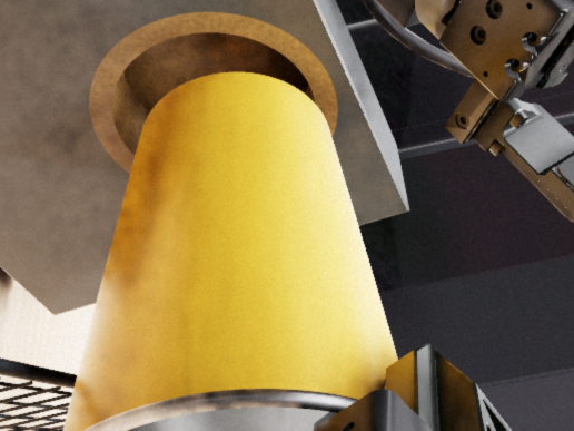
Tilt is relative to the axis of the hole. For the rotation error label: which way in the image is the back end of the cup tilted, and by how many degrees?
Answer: Right, 2°

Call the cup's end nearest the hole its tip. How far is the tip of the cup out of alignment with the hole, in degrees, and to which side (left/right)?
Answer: 2 degrees, left

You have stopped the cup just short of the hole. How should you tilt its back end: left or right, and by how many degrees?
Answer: Left, 2°

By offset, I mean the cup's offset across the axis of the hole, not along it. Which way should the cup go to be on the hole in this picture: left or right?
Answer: left

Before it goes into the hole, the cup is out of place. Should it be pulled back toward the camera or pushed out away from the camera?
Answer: Pulled back

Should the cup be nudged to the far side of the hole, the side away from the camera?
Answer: No
